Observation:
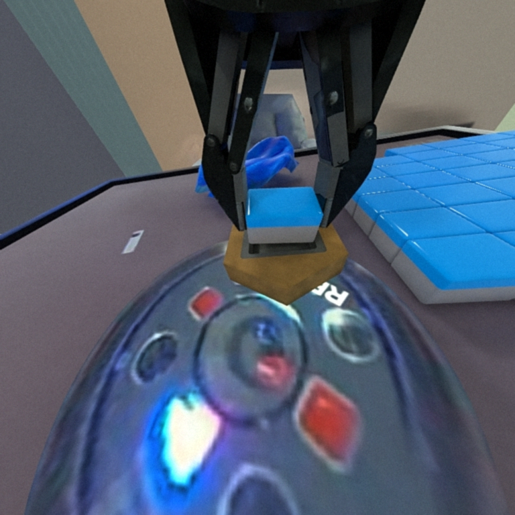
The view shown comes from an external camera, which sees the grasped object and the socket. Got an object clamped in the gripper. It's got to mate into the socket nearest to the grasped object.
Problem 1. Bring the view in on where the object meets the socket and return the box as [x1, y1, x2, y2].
[220, 160, 340, 280]
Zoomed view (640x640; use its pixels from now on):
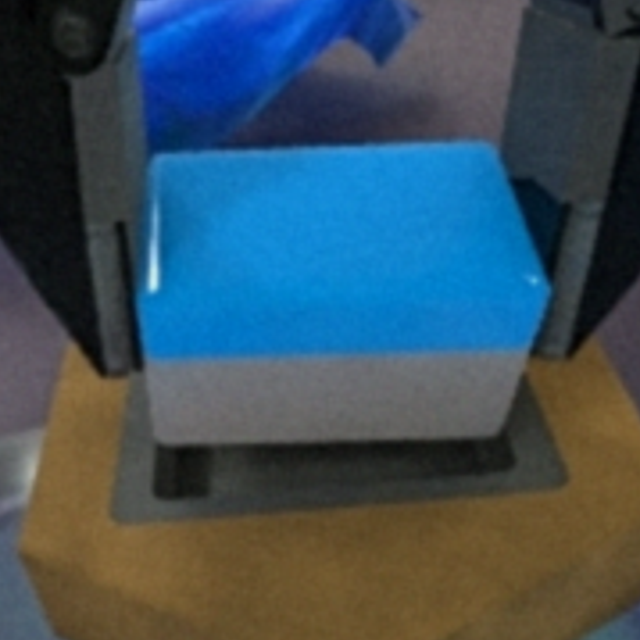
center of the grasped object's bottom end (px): (317, 362)
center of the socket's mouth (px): (320, 404)
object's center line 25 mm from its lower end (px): (330, 224)
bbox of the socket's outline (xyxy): [150, 321, 521, 502]
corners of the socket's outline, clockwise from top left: (165, 353), (465, 321), (521, 471), (150, 502)
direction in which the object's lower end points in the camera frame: [0.05, 0.60, 0.80]
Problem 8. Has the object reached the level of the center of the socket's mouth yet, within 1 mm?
no
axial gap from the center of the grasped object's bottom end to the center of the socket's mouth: 9 mm
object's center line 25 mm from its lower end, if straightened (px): (310, 213)
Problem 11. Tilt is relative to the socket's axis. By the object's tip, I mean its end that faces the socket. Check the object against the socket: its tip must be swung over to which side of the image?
Right
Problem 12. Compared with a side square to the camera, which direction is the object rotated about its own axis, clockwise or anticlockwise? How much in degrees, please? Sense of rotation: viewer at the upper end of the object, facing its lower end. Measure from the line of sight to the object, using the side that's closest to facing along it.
anticlockwise, 8 deg
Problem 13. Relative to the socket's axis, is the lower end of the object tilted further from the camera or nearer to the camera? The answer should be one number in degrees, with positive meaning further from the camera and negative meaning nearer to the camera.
8
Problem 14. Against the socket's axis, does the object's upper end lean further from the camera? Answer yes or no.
no
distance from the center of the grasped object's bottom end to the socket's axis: 0 mm
